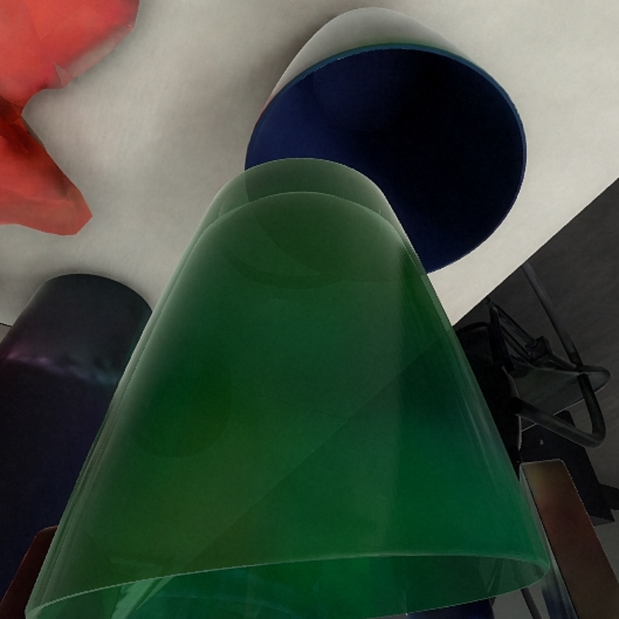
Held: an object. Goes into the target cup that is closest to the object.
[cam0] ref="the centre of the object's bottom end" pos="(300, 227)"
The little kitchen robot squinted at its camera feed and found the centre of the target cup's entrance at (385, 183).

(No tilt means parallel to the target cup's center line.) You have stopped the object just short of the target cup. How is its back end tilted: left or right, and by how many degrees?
Right, 3°
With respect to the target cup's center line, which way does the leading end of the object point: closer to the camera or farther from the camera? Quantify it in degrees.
closer, 7 deg
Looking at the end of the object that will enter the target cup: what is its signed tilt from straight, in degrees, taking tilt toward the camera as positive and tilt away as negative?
7°
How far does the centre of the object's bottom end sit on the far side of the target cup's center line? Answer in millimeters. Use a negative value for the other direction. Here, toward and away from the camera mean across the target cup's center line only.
8
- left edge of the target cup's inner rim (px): (250, 188)
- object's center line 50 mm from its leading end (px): (306, 404)
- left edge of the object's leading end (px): (208, 234)
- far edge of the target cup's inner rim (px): (382, 277)
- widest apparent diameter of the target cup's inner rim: 272 px
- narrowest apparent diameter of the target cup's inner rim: 224 px
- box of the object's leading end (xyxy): [206, 155, 391, 281]
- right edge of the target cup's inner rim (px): (520, 177)
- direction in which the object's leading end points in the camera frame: [-0.08, -0.71, 0.70]
